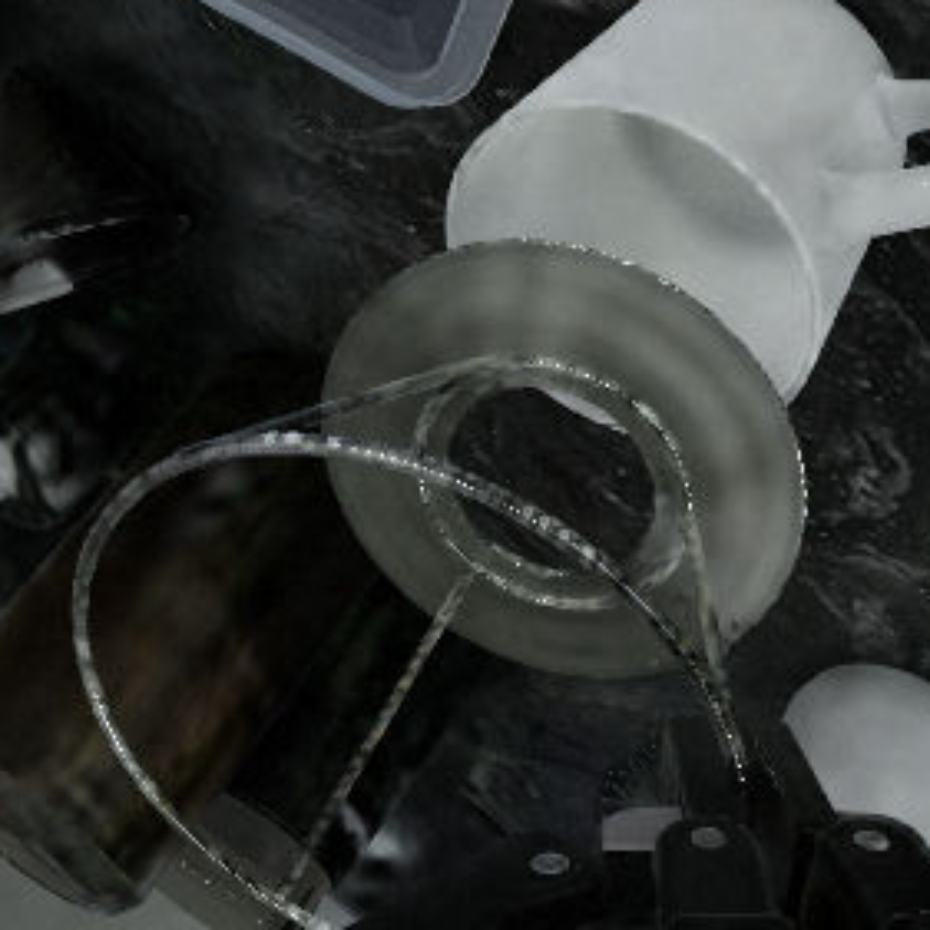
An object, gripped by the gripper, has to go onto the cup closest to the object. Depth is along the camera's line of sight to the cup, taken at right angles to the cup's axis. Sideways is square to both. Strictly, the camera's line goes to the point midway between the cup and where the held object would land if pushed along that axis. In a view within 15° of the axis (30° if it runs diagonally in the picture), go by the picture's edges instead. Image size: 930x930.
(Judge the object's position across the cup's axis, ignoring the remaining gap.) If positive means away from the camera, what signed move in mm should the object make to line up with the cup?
-28 mm

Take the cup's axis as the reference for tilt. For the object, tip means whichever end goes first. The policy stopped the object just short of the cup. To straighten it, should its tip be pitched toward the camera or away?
Its tip should be pitched toward the camera.

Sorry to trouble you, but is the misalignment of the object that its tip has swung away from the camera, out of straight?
Yes

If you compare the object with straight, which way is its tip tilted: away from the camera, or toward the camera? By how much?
Away from the camera, 16 degrees
